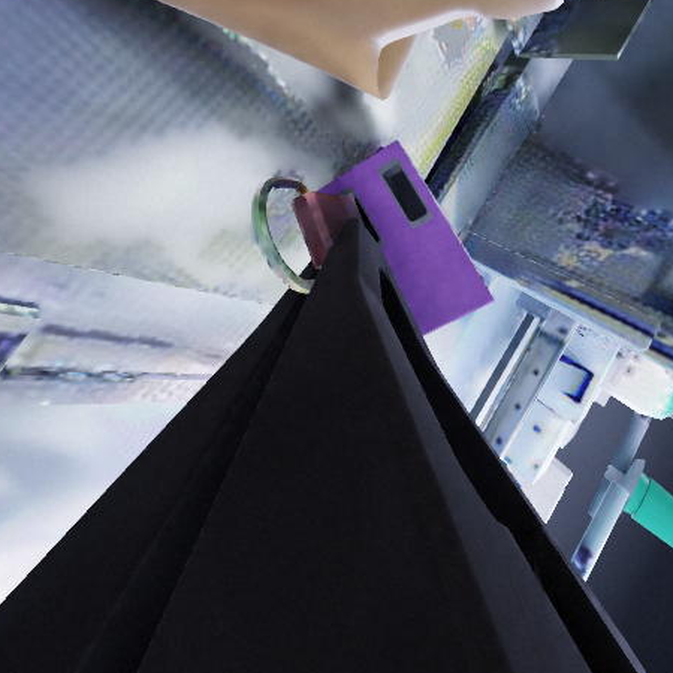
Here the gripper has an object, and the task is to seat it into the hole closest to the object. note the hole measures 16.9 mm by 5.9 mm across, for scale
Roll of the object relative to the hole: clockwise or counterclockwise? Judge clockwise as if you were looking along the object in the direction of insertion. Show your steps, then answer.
Across its leading end, its midline runs from (346, 197) to (365, 248)
Matched to the hole, that would run from (342, 199) to (369, 246)
So it's rolled about 8° clockwise
Final answer: Clockwise
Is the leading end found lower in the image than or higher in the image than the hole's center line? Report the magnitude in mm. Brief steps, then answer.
Leading end at (355, 222), hole at (358, 220)
Gap along the axis ≈ 2.7 mm
Pushed straight in, it lands at (358, 222)
Its miss has a component of 1.6 px toward the bottom of the picture
Scale that way ≈ 3.31 px/mm
Offset = 1.6 / 3.31 = 0.5 mm
Final answer: 0.5 mm lower
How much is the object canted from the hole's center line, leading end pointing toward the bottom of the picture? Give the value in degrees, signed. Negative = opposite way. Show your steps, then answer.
Leading end at (355, 222)
30 mm back along its center line: (308, 230)
If it were straight, that would be at (317, 232)
The difference has a component of 1.3 px toward the top of the picture
At about 4.89 px/mm, that's 1.3 / 4.89 = 0.3 mm
Its back end leans asin(0.3 / 30) = 1° that way, so its leading end points toward the bottom of the picture
Final answer: 1
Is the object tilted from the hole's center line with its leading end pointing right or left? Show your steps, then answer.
Leading end at (355, 222)
30 mm back along its center line: (308, 230)
If it were straight, that would be at (317, 232)
The difference has a component of 9.0 px left
At about 4.58 px/mm, that's 9.0 / 4.58 = 2.0 mm
Its back end leans asin(2.0 / 30) = 4° that way, so its leading end points right
Final answer: Right
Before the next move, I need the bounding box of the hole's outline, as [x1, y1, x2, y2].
[336, 191, 380, 249]
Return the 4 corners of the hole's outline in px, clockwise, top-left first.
(336, 201), (352, 191), (380, 240), (364, 249)
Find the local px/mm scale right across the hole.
3.2
